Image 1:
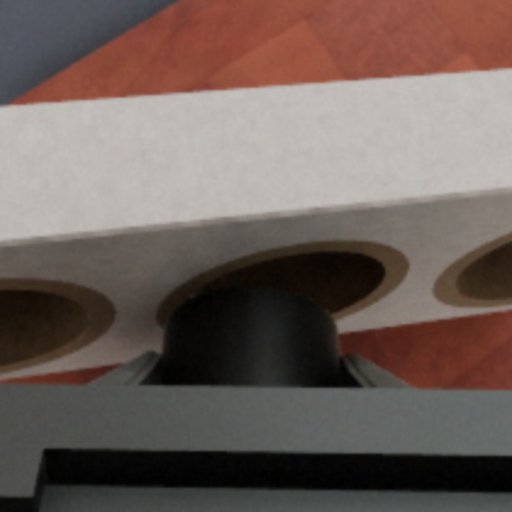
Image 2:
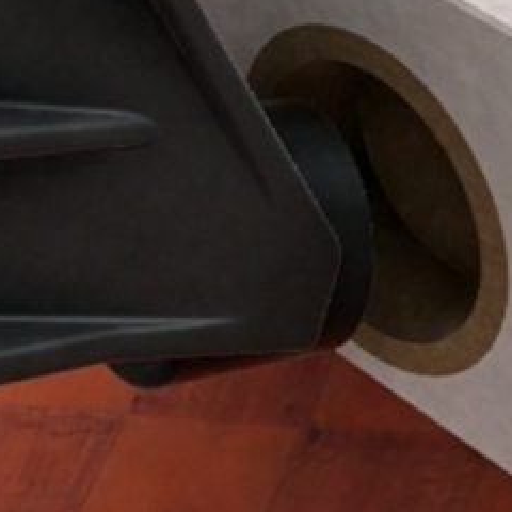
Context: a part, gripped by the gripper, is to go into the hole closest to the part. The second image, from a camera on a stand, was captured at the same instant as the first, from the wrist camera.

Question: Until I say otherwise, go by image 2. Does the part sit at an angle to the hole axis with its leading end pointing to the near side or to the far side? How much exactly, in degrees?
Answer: 1° to the near side

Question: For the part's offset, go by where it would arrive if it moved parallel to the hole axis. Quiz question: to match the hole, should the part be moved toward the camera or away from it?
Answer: Toward it

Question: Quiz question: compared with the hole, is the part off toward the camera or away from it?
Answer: Away from it

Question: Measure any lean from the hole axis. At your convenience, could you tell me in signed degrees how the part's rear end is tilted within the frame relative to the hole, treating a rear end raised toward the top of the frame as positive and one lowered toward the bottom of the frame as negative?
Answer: +16°

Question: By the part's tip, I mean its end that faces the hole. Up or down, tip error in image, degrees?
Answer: Down 16°
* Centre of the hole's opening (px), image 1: (283, 295)
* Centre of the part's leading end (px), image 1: (250, 333)
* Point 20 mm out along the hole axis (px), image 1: (312, 426)
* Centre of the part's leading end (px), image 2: (306, 224)
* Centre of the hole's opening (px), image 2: (368, 203)
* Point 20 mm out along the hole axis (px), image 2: (233, 279)
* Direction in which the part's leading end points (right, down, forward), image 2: [0.85, -0.14, 0.51]
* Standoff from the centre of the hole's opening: 4 mm
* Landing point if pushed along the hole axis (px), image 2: (332, 210)
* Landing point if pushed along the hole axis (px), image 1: (245, 308)

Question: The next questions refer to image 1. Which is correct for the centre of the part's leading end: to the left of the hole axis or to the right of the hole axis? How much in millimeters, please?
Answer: 7 mm left

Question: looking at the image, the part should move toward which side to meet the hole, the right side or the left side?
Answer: the right side
